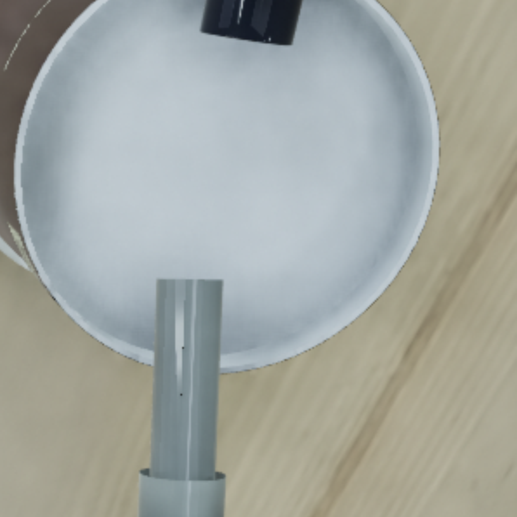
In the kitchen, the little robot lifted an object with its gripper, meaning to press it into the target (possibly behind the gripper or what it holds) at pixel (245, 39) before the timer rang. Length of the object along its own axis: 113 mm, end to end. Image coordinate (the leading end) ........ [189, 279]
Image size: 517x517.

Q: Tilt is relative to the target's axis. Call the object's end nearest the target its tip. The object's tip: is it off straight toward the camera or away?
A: Away, by 11°.
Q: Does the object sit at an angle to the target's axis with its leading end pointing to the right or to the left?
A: Left
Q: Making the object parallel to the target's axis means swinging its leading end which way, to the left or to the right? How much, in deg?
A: 10° right
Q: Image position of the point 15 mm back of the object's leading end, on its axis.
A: [185, 389]
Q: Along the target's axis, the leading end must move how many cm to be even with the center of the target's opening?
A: 3.16 cm
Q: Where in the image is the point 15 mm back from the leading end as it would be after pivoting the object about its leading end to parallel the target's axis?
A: [167, 383]
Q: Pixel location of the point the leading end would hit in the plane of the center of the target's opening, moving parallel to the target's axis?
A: [239, 39]
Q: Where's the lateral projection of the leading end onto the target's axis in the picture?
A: [197, 269]
